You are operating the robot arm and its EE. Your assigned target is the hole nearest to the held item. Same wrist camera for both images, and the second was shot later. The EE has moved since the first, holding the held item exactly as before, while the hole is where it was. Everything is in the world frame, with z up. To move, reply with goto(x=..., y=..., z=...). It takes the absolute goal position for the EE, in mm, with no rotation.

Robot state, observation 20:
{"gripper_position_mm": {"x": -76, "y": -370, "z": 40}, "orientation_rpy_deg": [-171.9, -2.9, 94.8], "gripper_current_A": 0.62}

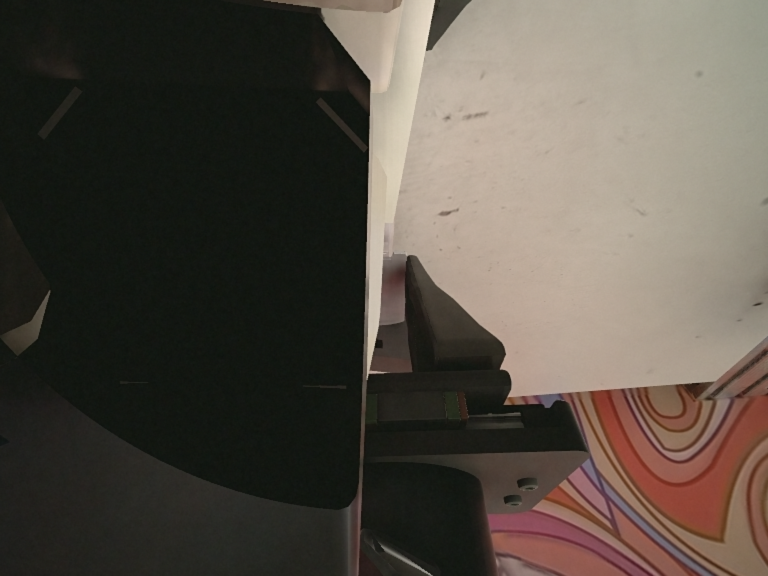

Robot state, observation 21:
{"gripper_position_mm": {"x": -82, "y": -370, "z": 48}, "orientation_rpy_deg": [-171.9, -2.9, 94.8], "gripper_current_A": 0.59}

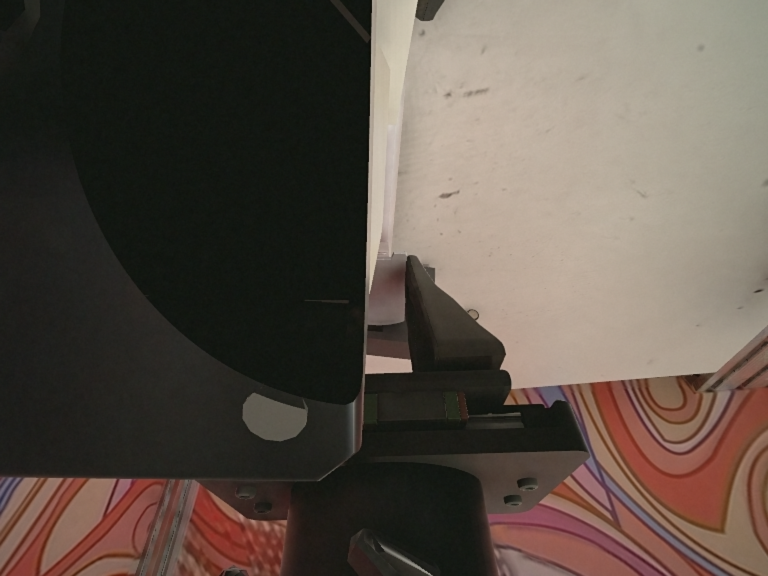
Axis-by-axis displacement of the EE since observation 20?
{"x": -6, "y": 0, "z": 8}

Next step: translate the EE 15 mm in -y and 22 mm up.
goto(x=-82, y=-385, z=70)
